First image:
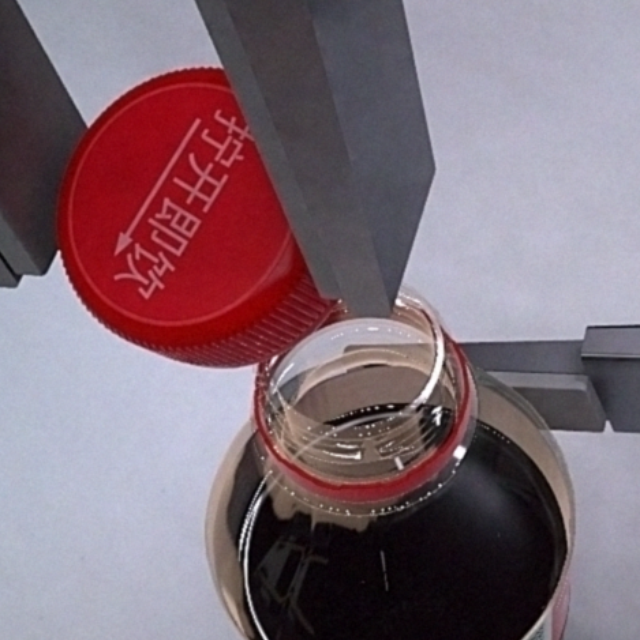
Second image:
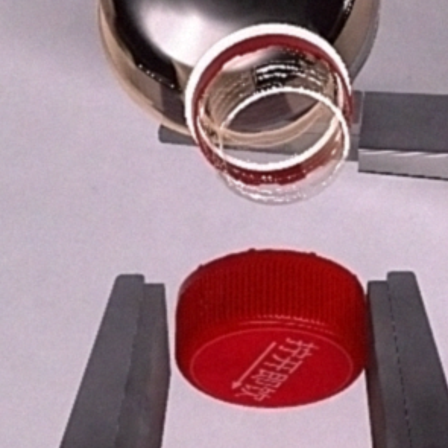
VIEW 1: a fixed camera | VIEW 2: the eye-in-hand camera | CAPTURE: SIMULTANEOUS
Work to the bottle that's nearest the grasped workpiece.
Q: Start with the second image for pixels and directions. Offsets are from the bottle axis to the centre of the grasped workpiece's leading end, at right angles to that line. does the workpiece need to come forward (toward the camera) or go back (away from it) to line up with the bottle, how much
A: forward, 4 mm

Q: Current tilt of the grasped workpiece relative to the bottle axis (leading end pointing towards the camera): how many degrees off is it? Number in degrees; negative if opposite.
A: 19

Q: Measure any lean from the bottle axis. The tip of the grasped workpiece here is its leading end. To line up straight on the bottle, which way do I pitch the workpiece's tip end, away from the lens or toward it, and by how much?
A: Away from the lens, 19°

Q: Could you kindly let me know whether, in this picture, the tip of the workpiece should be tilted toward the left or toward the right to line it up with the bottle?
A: The tip should be tilted toward the left.

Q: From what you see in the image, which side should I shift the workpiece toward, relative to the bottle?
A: The right

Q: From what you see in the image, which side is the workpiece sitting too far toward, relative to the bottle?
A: The left
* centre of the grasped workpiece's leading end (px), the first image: (233, 232)
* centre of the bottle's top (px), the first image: (352, 351)
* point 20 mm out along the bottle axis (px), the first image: (333, 271)
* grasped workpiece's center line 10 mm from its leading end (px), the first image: (192, 209)
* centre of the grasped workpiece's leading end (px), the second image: (271, 299)
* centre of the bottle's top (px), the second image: (283, 147)
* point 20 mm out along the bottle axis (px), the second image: (302, 208)
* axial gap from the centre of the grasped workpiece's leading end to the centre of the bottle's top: 36 mm
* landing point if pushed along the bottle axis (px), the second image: (242, 181)
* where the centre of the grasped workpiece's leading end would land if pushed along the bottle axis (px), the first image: (284, 383)
